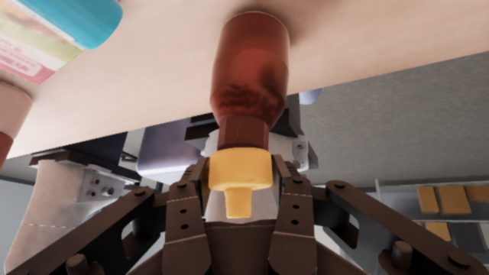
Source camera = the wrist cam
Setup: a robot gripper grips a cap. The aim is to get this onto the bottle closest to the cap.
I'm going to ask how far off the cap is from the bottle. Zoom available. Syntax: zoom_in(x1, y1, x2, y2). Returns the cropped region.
zoom_in(160, 110, 300, 250)
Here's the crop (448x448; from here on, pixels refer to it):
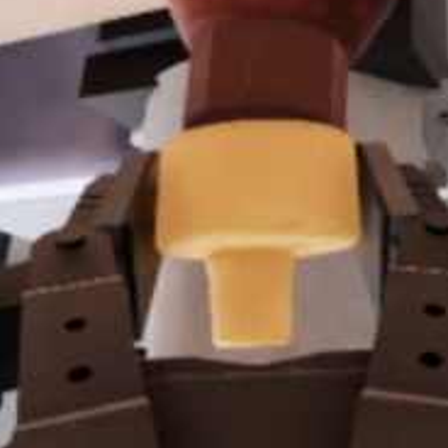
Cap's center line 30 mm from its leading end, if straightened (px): (247,293)
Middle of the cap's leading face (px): (258,144)
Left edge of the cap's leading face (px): (162,148)
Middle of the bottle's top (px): (262,134)
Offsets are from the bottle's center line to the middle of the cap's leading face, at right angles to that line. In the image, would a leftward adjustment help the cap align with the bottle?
No
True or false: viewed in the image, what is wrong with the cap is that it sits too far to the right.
False
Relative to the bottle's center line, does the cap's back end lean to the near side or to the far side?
Far side
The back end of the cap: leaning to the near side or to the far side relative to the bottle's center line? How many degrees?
Far side, 5°
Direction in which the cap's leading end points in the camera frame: [-0.04, -0.95, 0.32]
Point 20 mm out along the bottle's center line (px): (256,227)
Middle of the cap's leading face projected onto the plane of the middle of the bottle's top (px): (259,128)
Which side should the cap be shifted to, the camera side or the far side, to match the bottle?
The far side, 3.4 mm.
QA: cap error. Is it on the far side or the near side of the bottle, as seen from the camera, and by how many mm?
Near side, 3.4 mm
